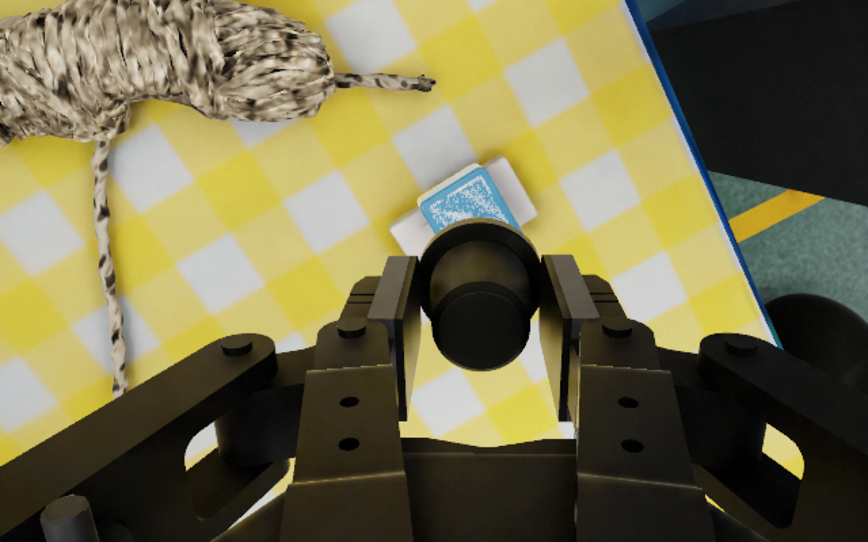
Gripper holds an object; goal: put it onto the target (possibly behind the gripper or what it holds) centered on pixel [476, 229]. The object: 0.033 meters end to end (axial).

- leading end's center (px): x=479, y=275
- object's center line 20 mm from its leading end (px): x=480, y=306
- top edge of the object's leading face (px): x=480, y=215
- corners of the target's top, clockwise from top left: x=416, y=205, x=483, y=164, x=534, y=252, x=470, y=291
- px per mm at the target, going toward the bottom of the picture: 2.4
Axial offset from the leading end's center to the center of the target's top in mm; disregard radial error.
Can't tell exactly when looking along the axis: probably 89 to 118 mm. A look from the side would help.
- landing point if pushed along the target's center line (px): x=435, y=206
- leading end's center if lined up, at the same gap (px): x=545, y=311
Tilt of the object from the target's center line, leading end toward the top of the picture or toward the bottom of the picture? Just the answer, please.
up
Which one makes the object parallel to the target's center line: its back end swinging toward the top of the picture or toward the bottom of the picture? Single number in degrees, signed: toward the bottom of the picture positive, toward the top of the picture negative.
-4
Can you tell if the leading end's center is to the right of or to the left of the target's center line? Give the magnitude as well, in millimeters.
17 mm left
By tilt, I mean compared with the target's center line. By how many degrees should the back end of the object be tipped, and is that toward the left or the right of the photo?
9°, toward the right.
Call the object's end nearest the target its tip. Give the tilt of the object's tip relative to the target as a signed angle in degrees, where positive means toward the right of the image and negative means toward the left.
+9°
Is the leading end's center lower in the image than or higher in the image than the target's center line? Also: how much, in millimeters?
10 mm higher
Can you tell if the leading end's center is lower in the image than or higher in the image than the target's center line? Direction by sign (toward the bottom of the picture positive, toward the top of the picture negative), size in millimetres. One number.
-10
